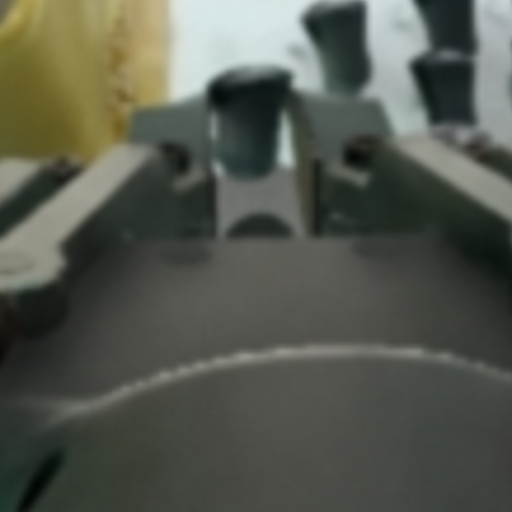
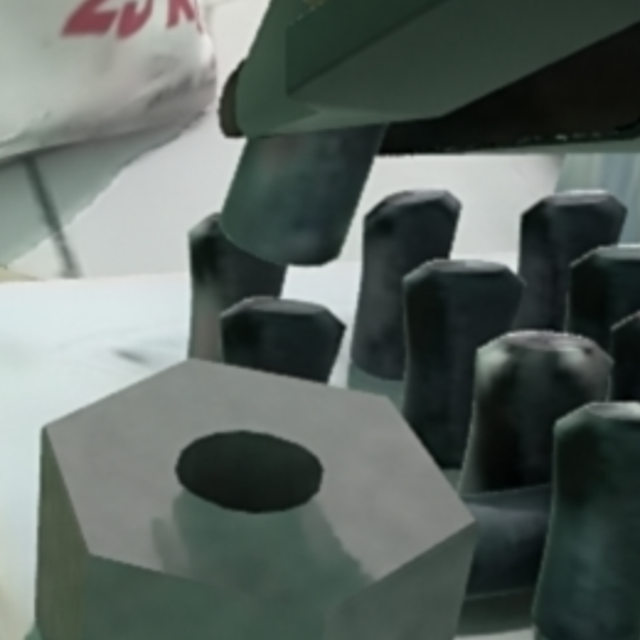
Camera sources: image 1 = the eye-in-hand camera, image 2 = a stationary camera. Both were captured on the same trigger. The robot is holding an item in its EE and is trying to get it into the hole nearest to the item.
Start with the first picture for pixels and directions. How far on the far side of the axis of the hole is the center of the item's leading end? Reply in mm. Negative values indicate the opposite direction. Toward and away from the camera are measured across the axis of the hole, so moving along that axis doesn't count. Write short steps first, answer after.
The first picture: lower end at [247, 155], hole at [257, 243]
The second picture: lower end at [277, 240], hole at [248, 469]
Let g be the gap along the axis, d the offset away from the first picture's camera, and s the offset to the right in the first picture
s ≈ 4.3 mm
In the first picture it looks 15.0 mm out along the axis: 0.51 g + 0.86 d - 0.01 s = 15.0
In the second picture it looks 20.8 mm out along the axis: 0.82 g + 0.45 d + 0.36 s = 20.8
Solving: g = 20.6 mm, d = 5.3 mm
So: 5.3
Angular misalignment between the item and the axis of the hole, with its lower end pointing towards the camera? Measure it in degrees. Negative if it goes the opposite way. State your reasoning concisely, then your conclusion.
Lower end at [247, 155]
20 mm back along its center line: [249, 90]
If it were straight, that would be at [222, 92]
The difference has a component of 6.5 px closer to the camera
At about 4.89 px/mm, that's 6.5 / 4.89 = 1.3 mm
Its back end leans asin(1.3 / 20) = 4° that way, so its lower end points farther from the camera
So: -4
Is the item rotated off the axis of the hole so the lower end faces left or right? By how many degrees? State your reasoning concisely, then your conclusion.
Lower end at [247, 155]
20 mm back along its center line: [249, 90]
If it were straight, that would be at [222, 92]
The difference has a component of 25.3 px right
At about 6.17 px/mm, that's 25.3 / 6.17 = 4.1 mm
Its back end leans asin(4.1 / 20) = 12° that way, so its lower end points left
So: 12 degrees left
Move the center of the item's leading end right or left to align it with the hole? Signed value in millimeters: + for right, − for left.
-4.3
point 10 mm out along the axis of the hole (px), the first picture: [246, 217]
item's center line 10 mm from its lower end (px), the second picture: [313, 139]
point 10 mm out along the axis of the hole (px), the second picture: [259, 379]
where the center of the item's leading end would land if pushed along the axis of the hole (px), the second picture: [254, 429]
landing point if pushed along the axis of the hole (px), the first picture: [269, 212]
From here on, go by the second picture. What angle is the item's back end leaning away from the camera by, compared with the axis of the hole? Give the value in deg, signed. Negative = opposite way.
4
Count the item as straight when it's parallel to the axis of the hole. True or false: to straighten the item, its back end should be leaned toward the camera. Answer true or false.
true
